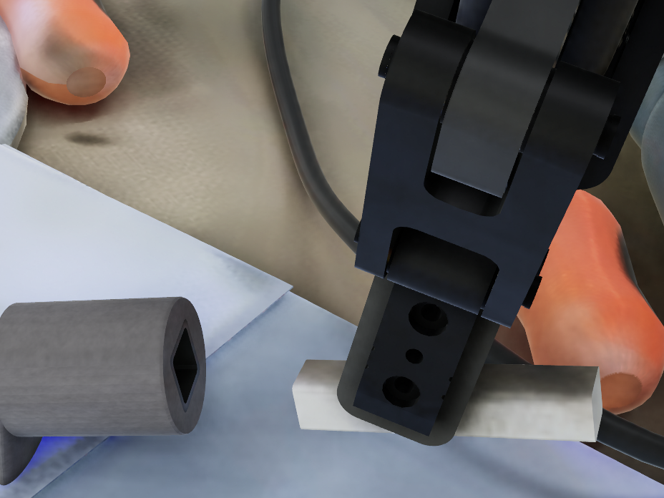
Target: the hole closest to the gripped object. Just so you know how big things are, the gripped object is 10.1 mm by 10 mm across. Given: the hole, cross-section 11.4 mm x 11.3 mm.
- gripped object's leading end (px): (304, 394)
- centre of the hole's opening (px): (185, 365)
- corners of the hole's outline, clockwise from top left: (185, 325), (198, 369), (185, 406), (172, 362)
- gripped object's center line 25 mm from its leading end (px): (433, 398)
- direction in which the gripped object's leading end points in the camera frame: [-0.93, -0.01, 0.38]
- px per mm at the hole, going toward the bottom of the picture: 5.1
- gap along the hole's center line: 25.2 mm
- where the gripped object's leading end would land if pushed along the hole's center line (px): (177, 396)
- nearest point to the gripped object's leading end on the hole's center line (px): (309, 362)
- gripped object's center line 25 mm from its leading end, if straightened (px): (436, 391)
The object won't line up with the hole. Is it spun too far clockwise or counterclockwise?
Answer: It's spun 6° too far clockwise.
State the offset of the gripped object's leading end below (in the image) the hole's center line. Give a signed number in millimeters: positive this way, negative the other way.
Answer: 6.0
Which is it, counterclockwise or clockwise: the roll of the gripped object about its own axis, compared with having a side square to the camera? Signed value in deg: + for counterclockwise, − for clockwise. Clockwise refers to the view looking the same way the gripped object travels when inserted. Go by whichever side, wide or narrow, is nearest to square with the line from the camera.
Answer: 36
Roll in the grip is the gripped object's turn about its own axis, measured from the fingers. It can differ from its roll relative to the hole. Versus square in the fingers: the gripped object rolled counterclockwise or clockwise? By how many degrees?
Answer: 1° counterclockwise
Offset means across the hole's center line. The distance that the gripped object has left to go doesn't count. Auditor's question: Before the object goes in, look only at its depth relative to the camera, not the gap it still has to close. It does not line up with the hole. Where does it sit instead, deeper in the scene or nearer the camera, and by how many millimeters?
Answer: Nearer the camera, 5.1 mm
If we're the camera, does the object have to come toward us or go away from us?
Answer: away from us
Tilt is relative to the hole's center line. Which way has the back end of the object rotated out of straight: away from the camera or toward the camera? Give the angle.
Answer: Toward the camera, 6°
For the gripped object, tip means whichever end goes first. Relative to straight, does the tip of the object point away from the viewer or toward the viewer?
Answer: away
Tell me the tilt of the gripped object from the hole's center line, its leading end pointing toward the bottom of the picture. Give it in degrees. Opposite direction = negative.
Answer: -3
